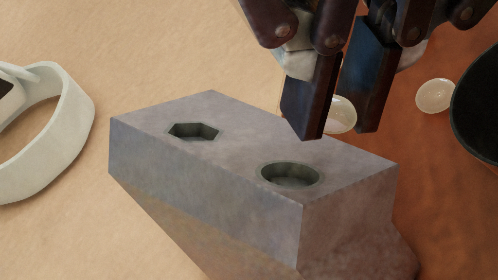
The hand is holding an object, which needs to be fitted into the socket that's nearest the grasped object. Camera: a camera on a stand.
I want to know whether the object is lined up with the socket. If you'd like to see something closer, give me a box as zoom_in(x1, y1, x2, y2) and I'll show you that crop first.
zoom_in(220, 10, 450, 240)
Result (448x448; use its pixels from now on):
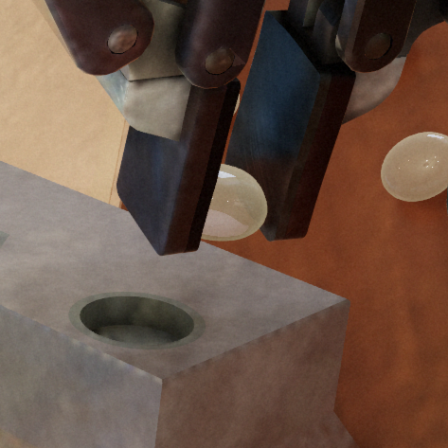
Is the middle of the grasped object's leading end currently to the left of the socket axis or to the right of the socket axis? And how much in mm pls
Right, 11.4 mm
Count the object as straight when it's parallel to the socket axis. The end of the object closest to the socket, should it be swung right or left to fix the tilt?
It should be swung right.
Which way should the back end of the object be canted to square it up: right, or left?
It should be canted left.
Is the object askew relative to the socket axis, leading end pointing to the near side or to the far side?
Far side
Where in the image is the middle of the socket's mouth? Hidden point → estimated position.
[137, 319]
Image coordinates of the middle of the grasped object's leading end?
[211, 221]
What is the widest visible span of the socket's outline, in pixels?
115 px
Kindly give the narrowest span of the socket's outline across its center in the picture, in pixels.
47 px
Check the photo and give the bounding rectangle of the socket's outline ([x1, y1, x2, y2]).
[80, 296, 194, 344]
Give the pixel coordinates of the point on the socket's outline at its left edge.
[78, 312]
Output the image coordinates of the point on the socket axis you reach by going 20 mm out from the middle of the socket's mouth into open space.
[148, 220]
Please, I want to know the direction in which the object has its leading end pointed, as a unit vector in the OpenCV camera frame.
[-0.11, 0.86, 0.50]
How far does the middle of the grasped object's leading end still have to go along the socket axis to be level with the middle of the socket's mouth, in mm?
20.8 mm
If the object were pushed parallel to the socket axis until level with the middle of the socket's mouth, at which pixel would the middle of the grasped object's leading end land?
[198, 325]
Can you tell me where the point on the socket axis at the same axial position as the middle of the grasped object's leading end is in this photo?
[148, 216]
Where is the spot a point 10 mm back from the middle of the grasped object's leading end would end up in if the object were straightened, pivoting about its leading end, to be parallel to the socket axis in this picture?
[217, 170]
